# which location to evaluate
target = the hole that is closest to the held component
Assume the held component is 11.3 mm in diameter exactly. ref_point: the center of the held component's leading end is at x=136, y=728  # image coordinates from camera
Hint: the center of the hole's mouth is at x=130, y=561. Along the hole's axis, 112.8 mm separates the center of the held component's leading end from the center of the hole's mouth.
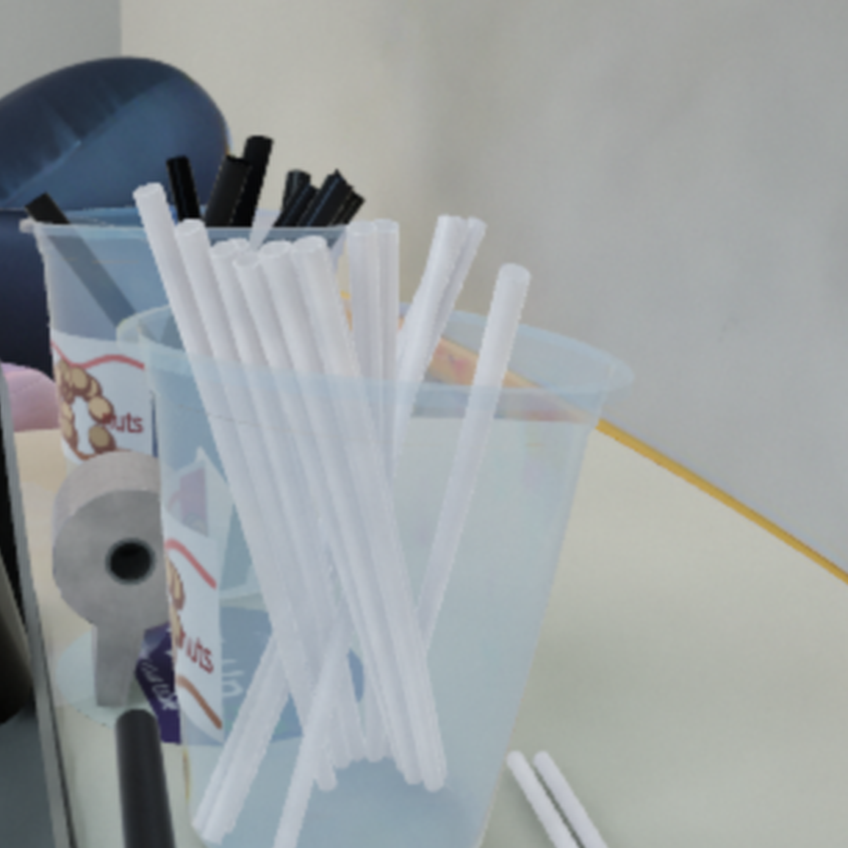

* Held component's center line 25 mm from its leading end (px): x=142, y=781
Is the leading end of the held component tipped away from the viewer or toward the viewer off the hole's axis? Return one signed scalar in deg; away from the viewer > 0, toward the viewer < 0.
0
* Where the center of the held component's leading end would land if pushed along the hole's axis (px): x=113, y=564
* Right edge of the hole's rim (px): x=151, y=558
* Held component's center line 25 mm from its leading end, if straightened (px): x=143, y=781
